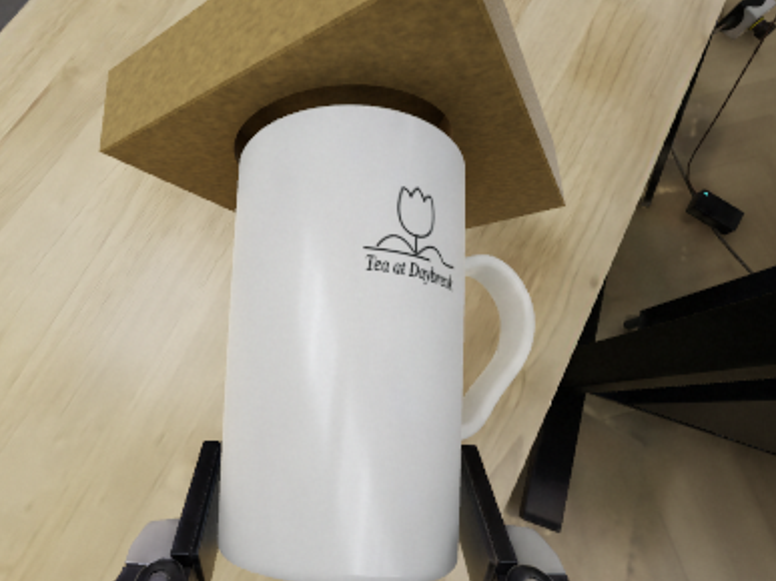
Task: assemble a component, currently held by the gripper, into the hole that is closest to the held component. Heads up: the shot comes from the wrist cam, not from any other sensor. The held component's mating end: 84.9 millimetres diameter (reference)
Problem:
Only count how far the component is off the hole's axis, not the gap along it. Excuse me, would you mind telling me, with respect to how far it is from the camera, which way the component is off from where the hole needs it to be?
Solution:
Too near the camera
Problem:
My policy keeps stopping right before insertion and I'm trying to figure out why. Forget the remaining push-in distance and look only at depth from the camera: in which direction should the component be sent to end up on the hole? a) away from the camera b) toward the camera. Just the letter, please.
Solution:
a
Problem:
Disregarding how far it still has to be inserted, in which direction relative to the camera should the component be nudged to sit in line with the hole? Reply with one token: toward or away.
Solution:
away
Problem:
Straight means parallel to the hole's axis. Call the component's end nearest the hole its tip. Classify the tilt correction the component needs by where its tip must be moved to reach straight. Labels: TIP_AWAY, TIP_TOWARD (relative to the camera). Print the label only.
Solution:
TIP_TOWARD
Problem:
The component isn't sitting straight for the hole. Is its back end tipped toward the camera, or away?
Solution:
Toward
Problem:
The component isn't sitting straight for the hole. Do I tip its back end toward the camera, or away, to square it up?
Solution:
Away
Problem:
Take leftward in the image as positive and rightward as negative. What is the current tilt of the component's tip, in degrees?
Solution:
-4°
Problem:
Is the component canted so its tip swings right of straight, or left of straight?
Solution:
Right
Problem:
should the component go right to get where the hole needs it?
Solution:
no
